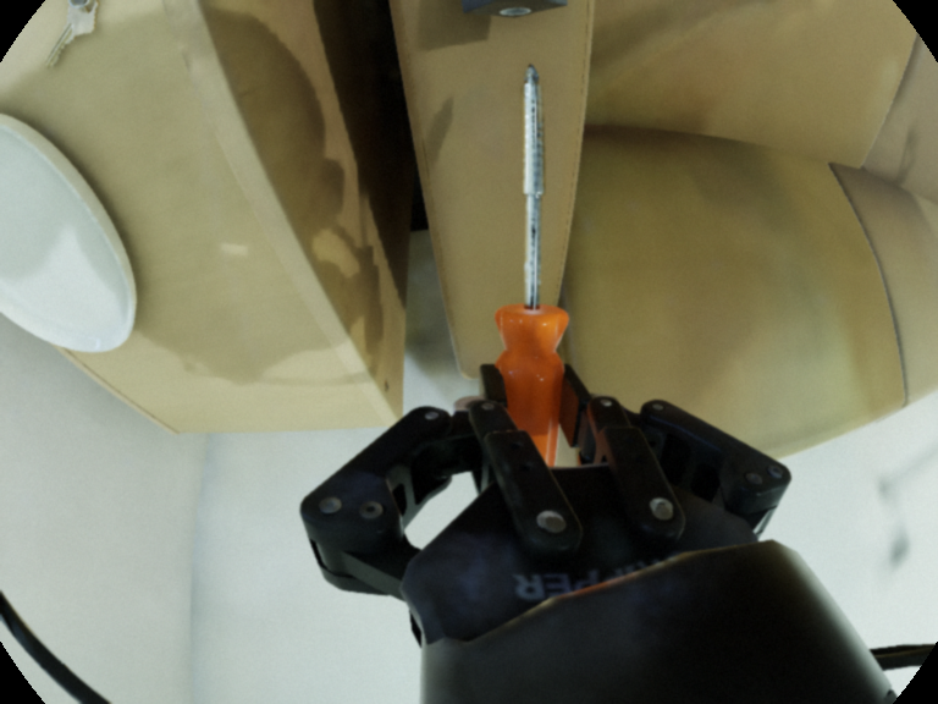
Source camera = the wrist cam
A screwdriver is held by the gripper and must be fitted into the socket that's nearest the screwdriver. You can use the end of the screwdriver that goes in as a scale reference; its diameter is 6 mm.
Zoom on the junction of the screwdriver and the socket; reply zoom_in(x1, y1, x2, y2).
zoom_in(440, 0, 640, 200)
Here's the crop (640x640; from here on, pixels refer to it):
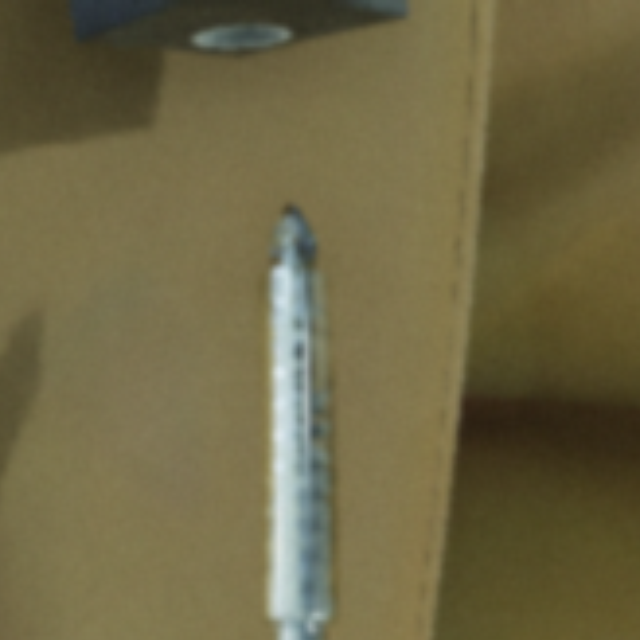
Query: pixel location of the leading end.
(290, 205)
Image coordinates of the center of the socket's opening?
(241, 37)
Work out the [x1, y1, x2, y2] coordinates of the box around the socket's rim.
[200, 27, 283, 45]
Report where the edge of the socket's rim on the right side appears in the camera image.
(283, 34)
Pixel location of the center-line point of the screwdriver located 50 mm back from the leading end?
(299, 562)
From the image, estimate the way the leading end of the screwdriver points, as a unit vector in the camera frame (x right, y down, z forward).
[-0.01, -0.96, -0.29]
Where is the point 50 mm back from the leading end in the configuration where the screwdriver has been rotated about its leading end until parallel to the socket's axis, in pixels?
(318, 560)
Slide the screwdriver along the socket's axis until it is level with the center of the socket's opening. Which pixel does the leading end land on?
(269, 22)
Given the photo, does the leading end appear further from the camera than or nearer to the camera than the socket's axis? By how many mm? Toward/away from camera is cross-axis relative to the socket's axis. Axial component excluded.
Unclear from this view: probably between 10.0 mm nearer and 1.0 mm further. I'd look again from closer, or from another side.
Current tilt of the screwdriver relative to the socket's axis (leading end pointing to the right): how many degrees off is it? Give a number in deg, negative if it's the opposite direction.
2.9
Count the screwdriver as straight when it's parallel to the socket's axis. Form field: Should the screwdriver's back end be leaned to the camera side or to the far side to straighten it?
The back end should be leaned 20.4° to the far side.
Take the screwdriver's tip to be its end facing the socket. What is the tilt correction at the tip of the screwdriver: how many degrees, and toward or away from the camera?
20.4° toward the camera
